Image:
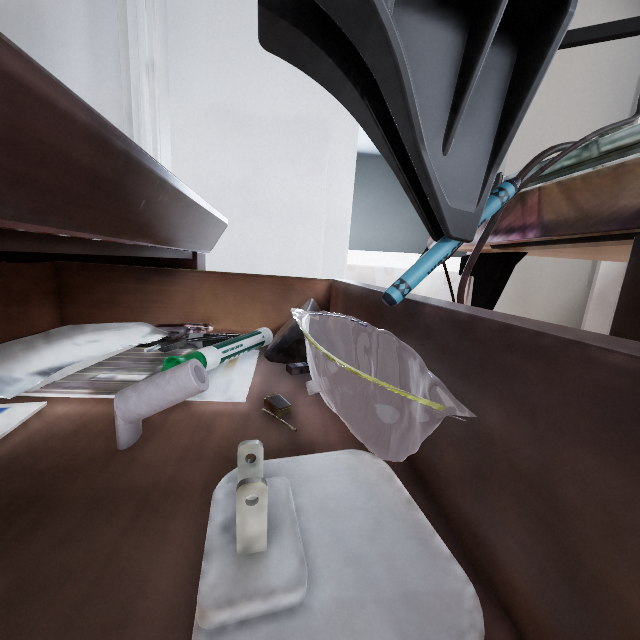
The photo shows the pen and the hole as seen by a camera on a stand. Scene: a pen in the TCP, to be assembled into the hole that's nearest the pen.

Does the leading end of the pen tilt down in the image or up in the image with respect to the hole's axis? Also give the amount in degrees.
Down, 18.6 deg
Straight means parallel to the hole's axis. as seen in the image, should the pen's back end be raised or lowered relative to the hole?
it should be lowered.
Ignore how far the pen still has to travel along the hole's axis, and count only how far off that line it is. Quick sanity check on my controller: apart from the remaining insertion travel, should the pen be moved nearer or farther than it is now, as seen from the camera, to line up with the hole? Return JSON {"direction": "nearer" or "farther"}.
{"direction": "farther"}
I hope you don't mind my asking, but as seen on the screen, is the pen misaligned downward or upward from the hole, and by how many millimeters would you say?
Downward, 4.7 mm
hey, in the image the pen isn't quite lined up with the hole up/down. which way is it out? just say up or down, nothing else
down
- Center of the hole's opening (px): (200, 374)
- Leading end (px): (385, 302)
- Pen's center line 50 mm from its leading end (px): (466, 226)
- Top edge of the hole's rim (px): (196, 365)
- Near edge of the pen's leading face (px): (387, 302)
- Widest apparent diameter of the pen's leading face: 16 px
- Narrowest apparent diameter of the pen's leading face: 4 px
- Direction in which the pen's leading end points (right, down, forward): [-0.73, 0.68, -0.04]
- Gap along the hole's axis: 88.6 mm
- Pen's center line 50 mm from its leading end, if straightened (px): (486, 257)
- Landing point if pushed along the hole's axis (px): (196, 387)
